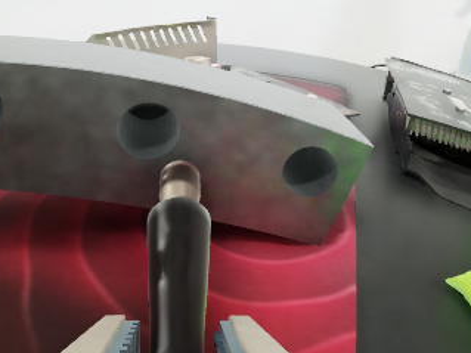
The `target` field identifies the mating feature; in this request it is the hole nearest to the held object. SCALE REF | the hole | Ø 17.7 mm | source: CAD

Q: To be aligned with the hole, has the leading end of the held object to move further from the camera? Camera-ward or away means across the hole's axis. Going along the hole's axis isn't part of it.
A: no
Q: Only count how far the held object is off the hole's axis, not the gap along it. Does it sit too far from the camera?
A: Yes.
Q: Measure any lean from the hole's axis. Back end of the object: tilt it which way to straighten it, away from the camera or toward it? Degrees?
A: Toward the camera, 8°
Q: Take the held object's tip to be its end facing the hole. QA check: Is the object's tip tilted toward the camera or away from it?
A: The tip is tilted 8° toward the camera.
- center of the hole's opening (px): [148, 131]
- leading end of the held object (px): [180, 173]
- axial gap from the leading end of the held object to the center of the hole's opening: 2.7 mm
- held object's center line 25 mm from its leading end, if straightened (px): [185, 214]
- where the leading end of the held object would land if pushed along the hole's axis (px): [179, 169]
